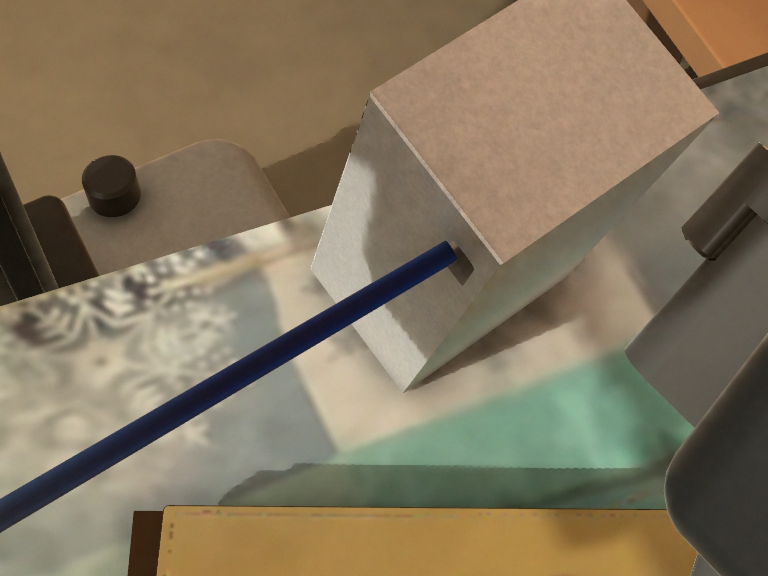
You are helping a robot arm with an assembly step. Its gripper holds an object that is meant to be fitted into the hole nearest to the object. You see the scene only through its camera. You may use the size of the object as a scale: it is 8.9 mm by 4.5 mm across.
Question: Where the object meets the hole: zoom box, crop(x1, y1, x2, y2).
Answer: crop(260, 160, 470, 370)
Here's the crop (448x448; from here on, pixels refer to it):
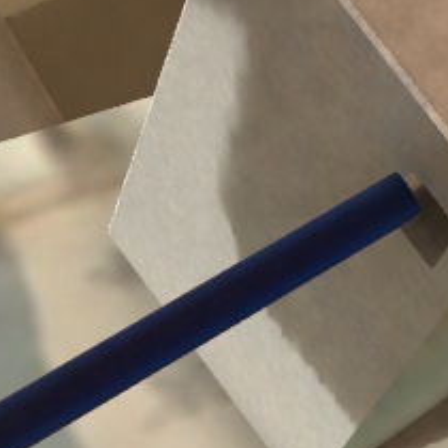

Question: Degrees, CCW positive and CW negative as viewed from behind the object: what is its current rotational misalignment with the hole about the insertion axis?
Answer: -11.0°

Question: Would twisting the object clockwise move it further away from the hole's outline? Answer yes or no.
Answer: Yes

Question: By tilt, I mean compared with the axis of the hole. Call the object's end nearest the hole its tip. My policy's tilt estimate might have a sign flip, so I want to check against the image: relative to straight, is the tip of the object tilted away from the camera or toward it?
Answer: The tip is tilted away from the camera.

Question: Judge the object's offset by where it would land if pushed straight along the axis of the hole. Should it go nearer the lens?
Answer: No
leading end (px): (388,204)
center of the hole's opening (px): (421,220)
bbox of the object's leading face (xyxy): [353, 168, 425, 238]
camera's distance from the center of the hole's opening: 25.5 cm
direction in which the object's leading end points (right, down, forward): [0.75, -0.44, 0.50]
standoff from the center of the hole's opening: 3.1 mm
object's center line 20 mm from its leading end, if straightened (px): (211,325)
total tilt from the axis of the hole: 12.7°
